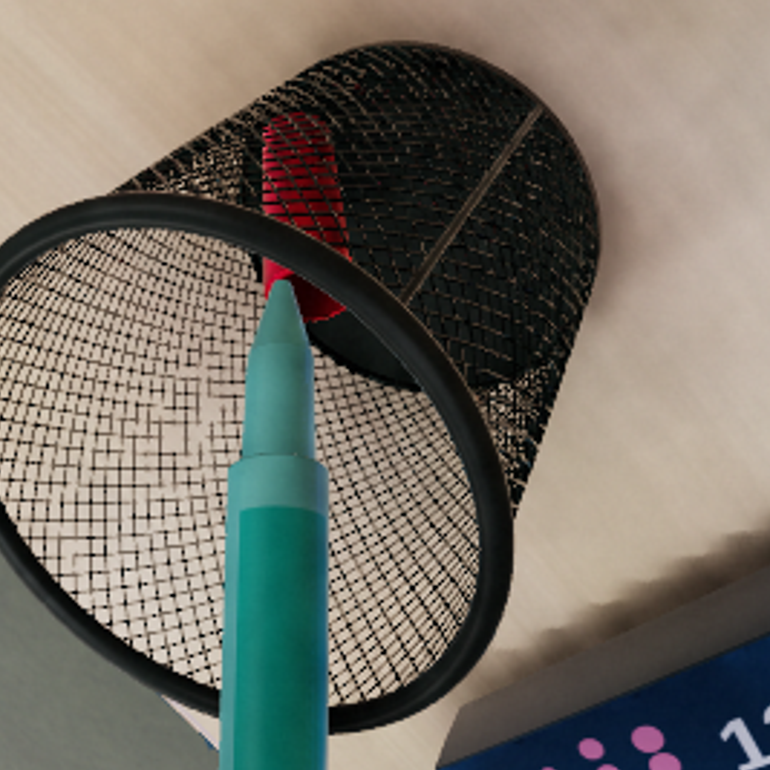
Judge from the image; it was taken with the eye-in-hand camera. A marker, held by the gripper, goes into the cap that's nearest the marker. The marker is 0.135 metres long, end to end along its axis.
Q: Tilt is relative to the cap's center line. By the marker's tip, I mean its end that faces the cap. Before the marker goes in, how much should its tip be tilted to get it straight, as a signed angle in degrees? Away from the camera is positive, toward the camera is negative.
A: +8°

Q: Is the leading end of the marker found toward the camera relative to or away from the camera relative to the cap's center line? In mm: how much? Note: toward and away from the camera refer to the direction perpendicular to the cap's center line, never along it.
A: toward, 10 mm

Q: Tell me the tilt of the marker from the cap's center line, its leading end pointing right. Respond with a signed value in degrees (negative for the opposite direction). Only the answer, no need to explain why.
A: 4

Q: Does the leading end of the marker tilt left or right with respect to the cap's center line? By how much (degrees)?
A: right, 4°
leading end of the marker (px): [281, 282]
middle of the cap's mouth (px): [310, 295]
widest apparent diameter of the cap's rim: 77 px
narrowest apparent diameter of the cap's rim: 47 px
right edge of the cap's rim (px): [348, 292]
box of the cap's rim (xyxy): [271, 270, 348, 318]
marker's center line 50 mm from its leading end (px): [276, 561]
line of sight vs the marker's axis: 58°
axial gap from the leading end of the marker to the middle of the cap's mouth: 5 mm
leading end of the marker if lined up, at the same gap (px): [311, 315]
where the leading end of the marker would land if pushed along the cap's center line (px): [280, 261]
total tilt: 9°
